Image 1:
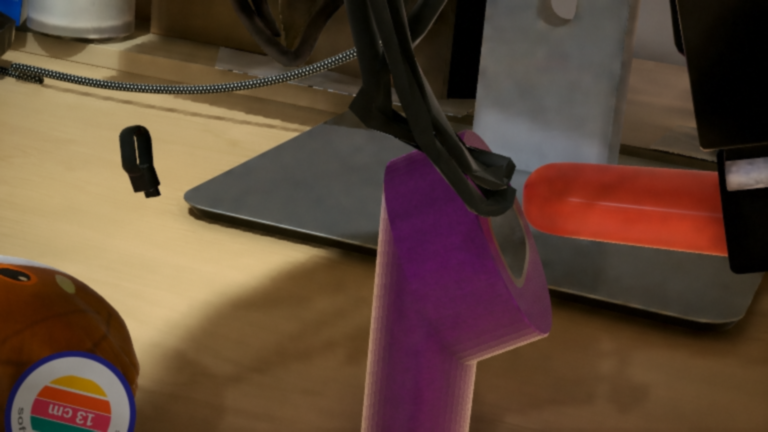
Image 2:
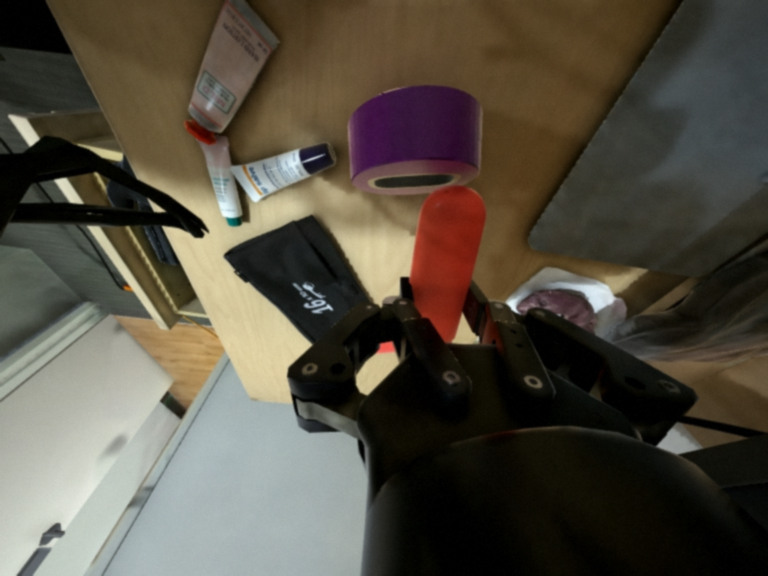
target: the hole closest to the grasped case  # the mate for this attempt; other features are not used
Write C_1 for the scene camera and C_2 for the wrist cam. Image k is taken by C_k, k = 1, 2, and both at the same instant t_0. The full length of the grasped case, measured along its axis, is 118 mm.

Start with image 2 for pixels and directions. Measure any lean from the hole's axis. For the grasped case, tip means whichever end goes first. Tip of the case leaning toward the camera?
Yes
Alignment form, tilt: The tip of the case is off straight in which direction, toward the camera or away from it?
The tip is off straight by 26° toward the camera.
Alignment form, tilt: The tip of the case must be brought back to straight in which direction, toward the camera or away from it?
The tip must be brought back 26° away from the camera.
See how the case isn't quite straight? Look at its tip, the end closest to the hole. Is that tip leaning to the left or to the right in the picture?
Right
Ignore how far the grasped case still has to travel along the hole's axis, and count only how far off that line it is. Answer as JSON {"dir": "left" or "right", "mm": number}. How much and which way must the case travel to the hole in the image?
{"dir": "left", "mm": 22.8}
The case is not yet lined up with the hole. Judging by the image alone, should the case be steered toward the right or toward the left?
Toward the left
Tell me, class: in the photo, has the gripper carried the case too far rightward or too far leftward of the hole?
It has carried it too far rightward.
